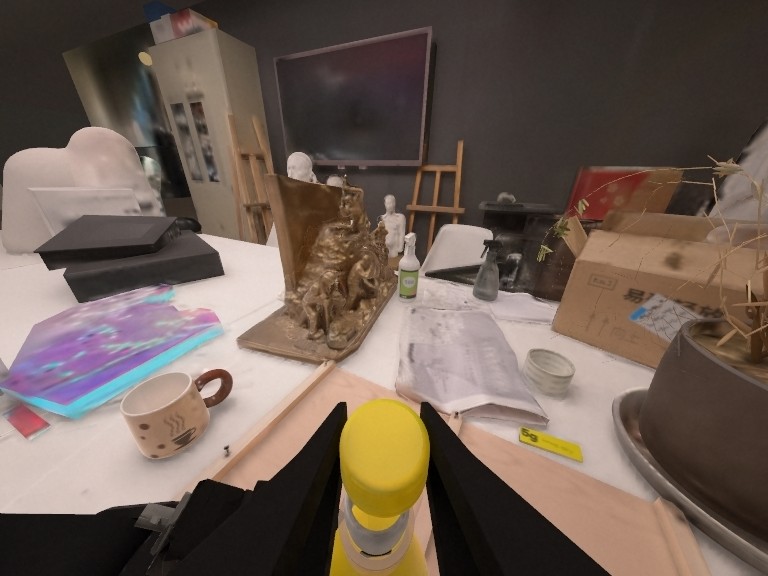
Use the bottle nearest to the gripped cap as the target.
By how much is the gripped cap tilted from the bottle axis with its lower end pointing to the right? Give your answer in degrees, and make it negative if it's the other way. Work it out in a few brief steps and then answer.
Lower end at [384, 462]
10 mm back along its center line: [384, 449]
If it were straight, that would be at [384, 445]
The difference has a component of 0.1 px to the left
At about 2.88 px/mm, that's 0.1 / 2.88 = 0.0 mm
Its top leans asin(0.0 / 10) = 0° that way
Final answer: 0
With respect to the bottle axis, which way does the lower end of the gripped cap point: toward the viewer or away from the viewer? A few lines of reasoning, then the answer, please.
If it were straight, the gripped cap would be seen about 30° from end-on
It's seen about 23° from end-on
Its top leans 30 - 23 = 7° toward the viewer, so its lower end points away from the viewer
Final answer: away
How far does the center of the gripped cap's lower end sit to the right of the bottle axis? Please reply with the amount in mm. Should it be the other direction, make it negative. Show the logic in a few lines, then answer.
Lower end at [384, 462], bottle at [376, 495]
Gap along the axis ≈ 21.4 mm
Pushed straight on, it lands at [383, 495]
Its miss has a component of 6.3 px to the right
Scale that way ≈ 2.48 px/mm
Offset = 6.3 / 2.48 = 2.5 mm
Final answer: 2.5
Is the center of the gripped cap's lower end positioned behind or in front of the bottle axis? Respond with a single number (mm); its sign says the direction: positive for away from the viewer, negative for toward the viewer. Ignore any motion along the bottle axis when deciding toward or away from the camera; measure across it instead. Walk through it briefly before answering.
Lower end at [384, 462], bottle at [376, 495]
Gap along the axis ≈ 21.4 mm
Pushed straight on, it lands at [383, 495]
Its miss has a component of 0.1 px away from the viewer
Scale that way ≈ 2.94 px/mm
Offset = 0.1 / 2.94 = 0.0 mm
Final answer: 0.0
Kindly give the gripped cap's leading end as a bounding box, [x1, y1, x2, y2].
[341, 421, 427, 518]
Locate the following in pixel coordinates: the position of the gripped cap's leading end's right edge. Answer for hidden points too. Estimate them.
[426, 463]
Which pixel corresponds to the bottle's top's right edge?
[408, 495]
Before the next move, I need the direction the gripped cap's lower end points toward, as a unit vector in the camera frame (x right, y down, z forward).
[-0.01, 0.85, 0.53]
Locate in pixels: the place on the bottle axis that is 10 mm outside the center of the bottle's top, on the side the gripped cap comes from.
[377, 480]
